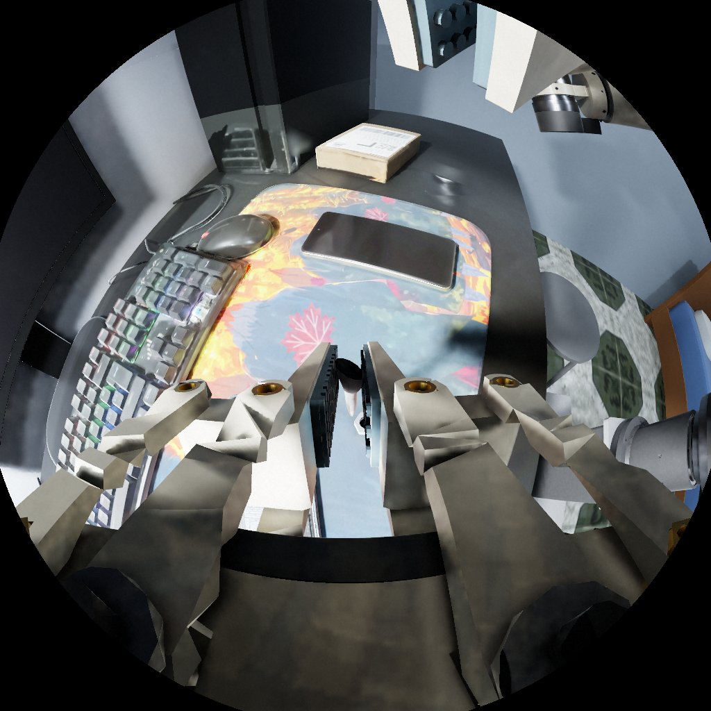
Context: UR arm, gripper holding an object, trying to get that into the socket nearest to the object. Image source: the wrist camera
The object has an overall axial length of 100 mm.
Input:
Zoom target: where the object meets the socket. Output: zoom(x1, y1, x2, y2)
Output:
zoom(310, 370, 410, 470)
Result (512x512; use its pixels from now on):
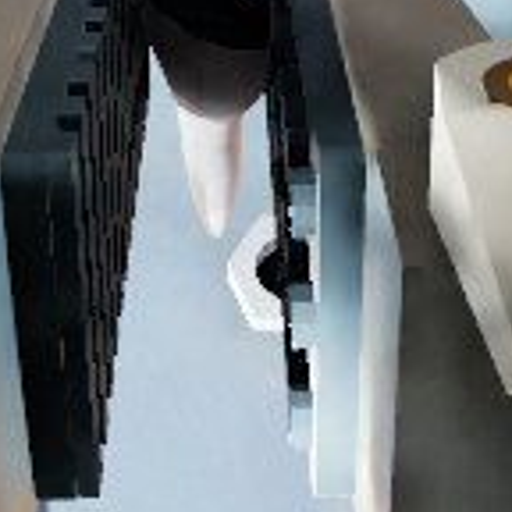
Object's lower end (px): (217, 224)
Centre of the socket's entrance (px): (288, 267)
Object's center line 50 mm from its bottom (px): (212, 150)
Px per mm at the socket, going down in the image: 7.0
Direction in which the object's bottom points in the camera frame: [0.00, 0.37, 0.93]
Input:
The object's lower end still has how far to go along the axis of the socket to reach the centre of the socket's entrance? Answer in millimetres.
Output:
Hard to tell from nearly end-on: roughly 0 to 6 mm. A look from the side would settle it.
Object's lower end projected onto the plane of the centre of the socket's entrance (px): (217, 224)
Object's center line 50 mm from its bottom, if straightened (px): (209, 147)
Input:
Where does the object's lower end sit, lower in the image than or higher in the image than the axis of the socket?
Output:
Higher
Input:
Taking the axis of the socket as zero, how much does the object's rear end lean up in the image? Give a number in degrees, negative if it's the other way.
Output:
-0.3
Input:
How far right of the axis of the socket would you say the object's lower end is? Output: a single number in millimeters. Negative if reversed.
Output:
-9.9
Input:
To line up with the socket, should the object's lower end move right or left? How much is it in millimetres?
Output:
Right, 9.9 mm
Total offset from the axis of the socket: 11.6 mm
